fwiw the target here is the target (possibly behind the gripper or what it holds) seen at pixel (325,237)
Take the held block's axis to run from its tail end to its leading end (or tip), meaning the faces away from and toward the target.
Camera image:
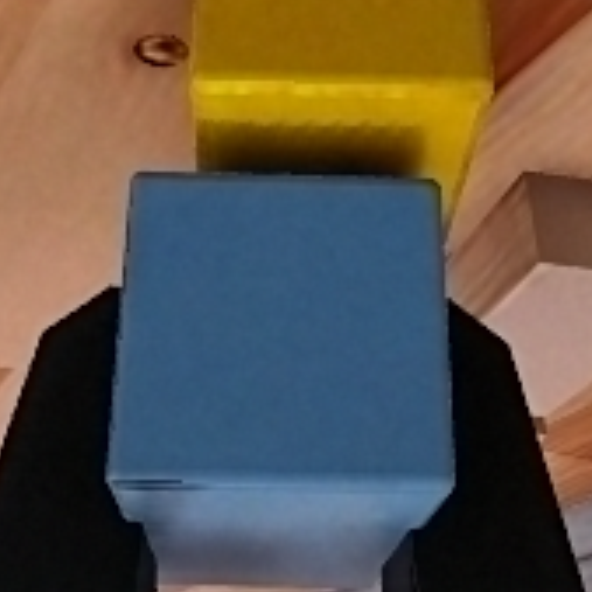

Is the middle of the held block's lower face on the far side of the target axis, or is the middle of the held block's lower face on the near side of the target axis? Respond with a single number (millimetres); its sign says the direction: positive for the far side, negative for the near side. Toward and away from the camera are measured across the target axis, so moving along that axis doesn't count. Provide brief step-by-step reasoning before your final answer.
Leading end at (276, 287), target at (325, 237)
Gap along the axis ≈ 3.8 mm
Pushed straight on, it lands at (276, 257)
Its miss has a component of 20.1 px to the far side
Scale that way ≈ 3.97 px/mm
Offset = 20.1 / 3.97 = 5.1 mm
=> 5.1
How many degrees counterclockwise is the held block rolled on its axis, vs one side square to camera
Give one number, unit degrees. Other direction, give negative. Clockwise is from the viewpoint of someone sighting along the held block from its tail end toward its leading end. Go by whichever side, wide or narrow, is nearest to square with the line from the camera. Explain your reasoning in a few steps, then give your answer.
Across its leading end, its midline runs from (150, 284) to (401, 290)
Square to the camera, that would run from (150, 285) to (402, 288)
So it's rolled about 2° clockwise
=> -2
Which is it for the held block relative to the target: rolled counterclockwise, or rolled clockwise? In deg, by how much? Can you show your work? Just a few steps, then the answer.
Across its leading end, its midline runs from (150, 284) to (401, 290)
Matched to the target, that would run from (150, 284) to (401, 289)
So it's rolled about 1° clockwise
=> 1° clockwise
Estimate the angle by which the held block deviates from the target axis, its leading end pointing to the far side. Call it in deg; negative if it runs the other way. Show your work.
Leading end at (276, 287)
20 mm back along its center line: (273, 464)
If it were straight, that would be at (273, 460)
The difference has a component of 4.1 px to the far side
At about 2.85 px/mm, that's 4.1 / 2.85 = 1.4 mm
Its tail end leans asin(1.4 / 20) = 4° that way, so its leading end points to the near side
=> -4
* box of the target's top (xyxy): [185, 82, 500, 342]
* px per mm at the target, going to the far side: 4.1
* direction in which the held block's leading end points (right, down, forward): [0.01, -0.87, 0.50]
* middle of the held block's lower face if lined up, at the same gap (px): (325, 268)
